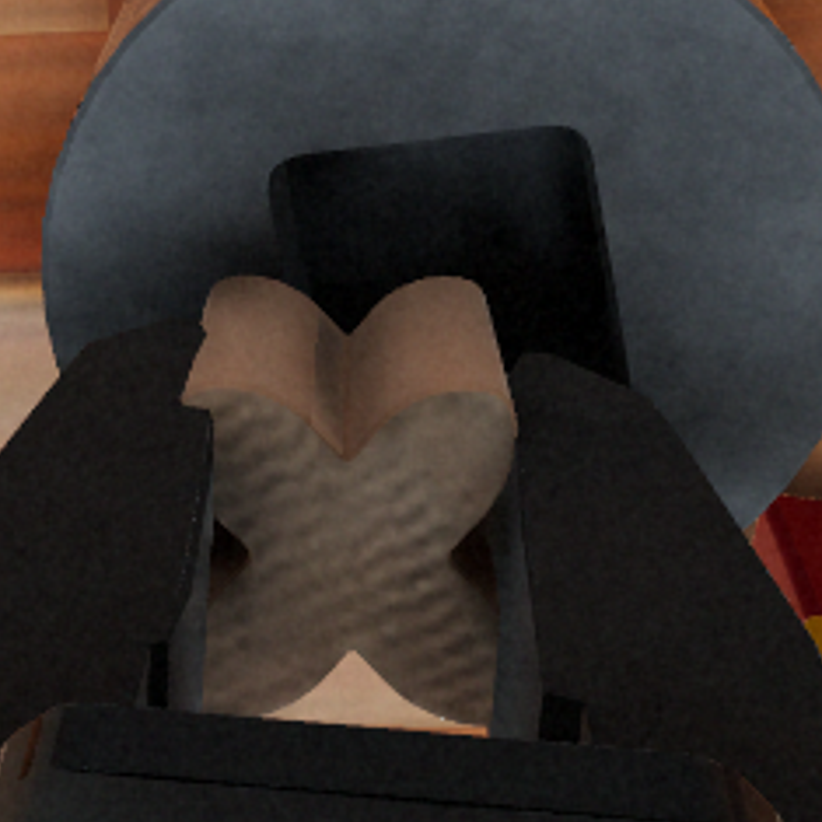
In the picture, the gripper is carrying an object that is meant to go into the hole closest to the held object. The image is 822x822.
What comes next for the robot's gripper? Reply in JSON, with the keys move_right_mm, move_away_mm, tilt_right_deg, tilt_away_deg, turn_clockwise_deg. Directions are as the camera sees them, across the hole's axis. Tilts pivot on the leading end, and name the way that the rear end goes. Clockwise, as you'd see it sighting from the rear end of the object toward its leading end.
{"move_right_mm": 9.1, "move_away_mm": -10.5, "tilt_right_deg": -1, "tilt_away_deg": 12, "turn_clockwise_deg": -8}

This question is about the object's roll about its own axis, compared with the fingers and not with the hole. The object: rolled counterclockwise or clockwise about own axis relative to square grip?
Counterclockwise

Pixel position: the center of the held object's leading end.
(352, 417)

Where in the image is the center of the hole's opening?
(451, 289)

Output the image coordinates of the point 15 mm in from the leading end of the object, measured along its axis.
(352, 496)

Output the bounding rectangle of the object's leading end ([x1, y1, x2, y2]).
[204, 270, 499, 564]

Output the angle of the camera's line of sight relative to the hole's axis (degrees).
30

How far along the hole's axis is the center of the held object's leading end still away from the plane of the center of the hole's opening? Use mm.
3.2 mm

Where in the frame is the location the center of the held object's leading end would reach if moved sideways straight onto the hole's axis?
(453, 308)

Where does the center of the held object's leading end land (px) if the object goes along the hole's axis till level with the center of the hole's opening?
(352, 396)

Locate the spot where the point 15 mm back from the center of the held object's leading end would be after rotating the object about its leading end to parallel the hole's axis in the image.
(350, 533)

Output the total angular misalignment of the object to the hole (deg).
12
